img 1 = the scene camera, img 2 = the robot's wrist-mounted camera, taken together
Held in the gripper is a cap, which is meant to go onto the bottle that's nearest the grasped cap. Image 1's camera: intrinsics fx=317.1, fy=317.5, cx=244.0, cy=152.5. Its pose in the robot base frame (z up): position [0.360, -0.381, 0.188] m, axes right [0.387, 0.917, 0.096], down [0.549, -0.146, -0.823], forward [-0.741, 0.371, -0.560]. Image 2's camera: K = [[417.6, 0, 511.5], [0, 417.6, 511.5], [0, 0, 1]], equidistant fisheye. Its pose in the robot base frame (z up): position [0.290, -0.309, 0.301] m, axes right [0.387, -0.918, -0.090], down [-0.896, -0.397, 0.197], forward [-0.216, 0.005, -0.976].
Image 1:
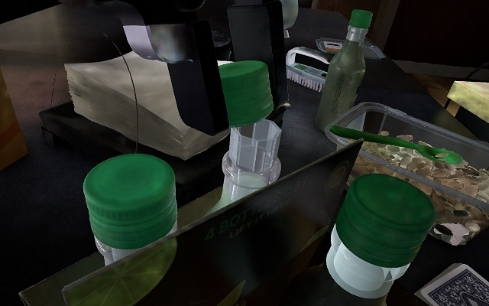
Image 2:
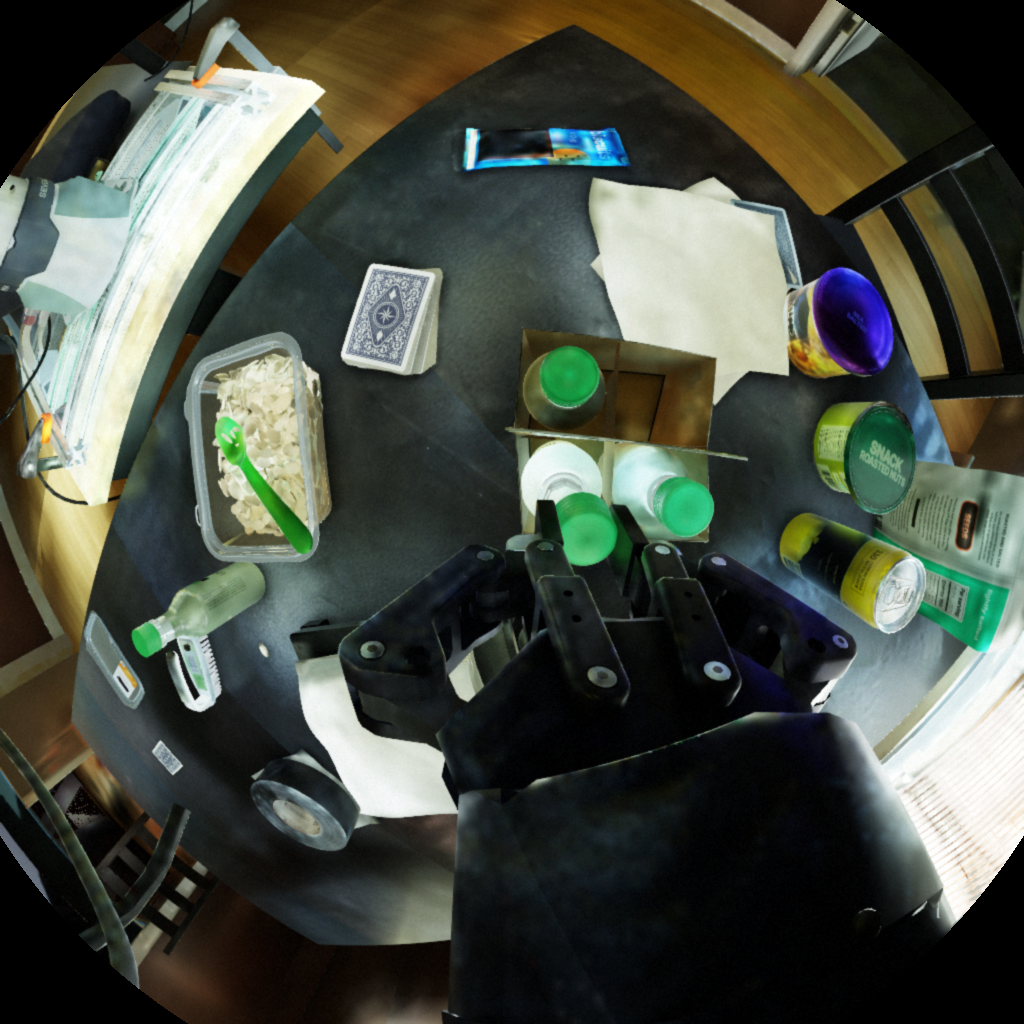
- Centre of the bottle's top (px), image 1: (256, 128)
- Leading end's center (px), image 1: (241, 115)
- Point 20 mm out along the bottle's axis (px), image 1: (262, 80)
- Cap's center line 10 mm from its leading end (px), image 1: (236, 90)
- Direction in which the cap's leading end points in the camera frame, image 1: [0.16, 0.87, 0.46]
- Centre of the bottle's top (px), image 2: (565, 506)
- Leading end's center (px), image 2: (579, 518)
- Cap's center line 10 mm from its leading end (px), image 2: (583, 529)
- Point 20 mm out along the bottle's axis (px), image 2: (567, 516)
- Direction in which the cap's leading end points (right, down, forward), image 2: [-0.01, -0.44, 0.90]
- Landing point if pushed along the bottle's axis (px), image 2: (578, 515)
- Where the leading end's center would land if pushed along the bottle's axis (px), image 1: (239, 128)

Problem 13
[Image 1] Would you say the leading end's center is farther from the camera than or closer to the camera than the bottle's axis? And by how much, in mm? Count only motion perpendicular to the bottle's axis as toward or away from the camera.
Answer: 2 mm closer

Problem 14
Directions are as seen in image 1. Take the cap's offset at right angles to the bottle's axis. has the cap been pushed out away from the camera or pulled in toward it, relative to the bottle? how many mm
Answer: pulled in toward the camera, 2 mm

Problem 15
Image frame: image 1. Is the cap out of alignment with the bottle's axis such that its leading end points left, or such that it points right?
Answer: Right

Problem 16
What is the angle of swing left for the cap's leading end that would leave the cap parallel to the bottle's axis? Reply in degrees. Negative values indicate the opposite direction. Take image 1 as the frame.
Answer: 15

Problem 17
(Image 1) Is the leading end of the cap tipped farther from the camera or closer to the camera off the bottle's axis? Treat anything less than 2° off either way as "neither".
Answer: Closer

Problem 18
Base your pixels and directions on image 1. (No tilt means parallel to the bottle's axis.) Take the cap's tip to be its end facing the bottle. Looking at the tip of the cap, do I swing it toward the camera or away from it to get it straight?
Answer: Away
